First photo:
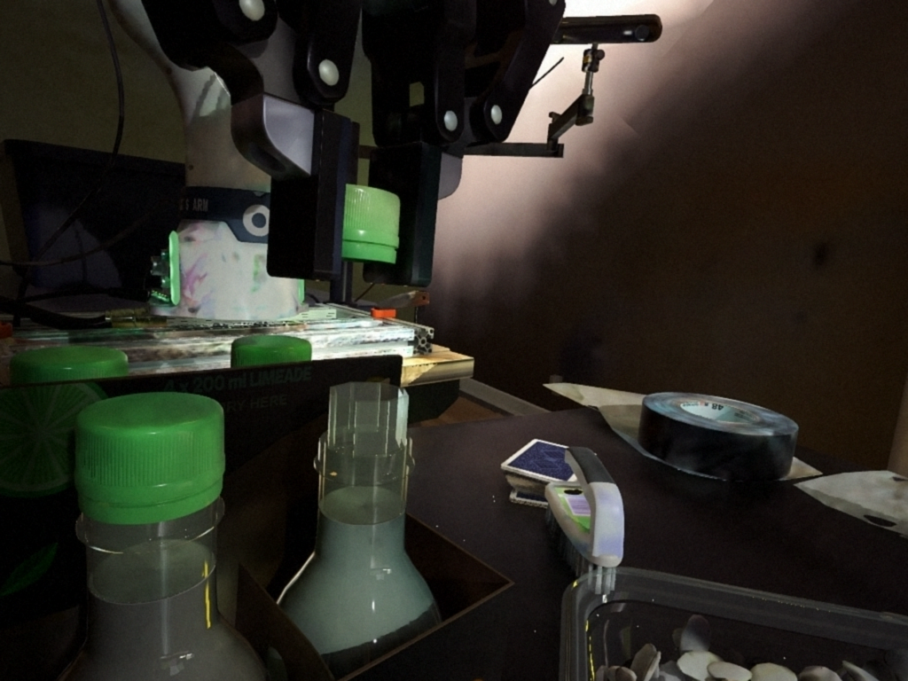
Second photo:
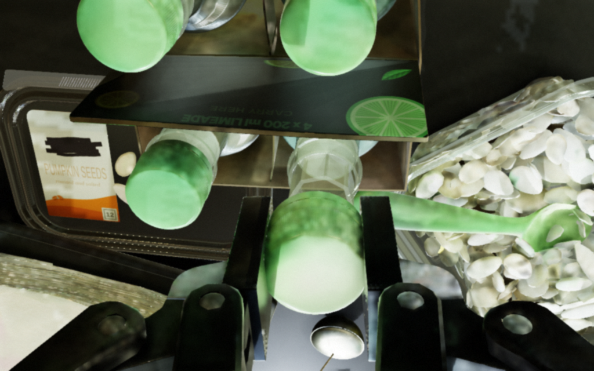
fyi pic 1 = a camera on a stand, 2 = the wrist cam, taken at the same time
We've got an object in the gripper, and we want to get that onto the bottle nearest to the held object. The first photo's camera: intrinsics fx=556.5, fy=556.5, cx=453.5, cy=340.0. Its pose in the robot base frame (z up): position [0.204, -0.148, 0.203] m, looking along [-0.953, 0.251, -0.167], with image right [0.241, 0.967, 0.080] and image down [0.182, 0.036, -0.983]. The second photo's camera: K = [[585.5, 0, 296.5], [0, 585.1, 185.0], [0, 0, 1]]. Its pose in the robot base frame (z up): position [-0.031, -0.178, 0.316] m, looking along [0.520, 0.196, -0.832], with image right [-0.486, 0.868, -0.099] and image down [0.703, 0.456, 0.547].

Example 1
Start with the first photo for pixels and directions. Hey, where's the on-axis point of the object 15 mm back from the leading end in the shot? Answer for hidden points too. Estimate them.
(351, 202)

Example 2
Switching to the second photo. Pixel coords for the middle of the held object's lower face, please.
(316, 232)

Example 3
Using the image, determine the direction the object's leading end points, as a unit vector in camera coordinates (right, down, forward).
[0.04, -0.50, 0.86]

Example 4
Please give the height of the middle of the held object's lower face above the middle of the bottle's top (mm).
32.6 mm

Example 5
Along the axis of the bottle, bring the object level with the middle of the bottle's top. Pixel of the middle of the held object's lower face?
(323, 166)

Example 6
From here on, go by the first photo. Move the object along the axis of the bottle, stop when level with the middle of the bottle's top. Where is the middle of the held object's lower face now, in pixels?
(342, 379)

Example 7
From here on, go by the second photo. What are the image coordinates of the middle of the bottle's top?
(320, 202)

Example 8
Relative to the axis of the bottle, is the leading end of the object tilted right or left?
left

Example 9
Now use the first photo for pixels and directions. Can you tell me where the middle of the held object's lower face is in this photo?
(348, 259)

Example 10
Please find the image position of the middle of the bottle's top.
(368, 391)

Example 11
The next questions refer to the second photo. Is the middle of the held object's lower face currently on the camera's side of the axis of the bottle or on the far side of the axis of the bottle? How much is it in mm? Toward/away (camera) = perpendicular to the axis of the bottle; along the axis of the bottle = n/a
camera's side, 13.5 mm

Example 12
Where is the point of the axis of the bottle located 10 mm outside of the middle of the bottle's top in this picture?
(318, 221)

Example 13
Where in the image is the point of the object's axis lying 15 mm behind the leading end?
(315, 268)

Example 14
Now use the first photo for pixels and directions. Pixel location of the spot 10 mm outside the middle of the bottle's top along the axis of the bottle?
(371, 353)

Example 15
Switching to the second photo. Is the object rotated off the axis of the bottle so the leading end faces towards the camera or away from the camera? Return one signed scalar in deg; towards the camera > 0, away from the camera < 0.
-3

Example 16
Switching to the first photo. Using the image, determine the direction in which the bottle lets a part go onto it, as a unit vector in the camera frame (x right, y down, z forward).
[-0.08, 0.98, 0.17]
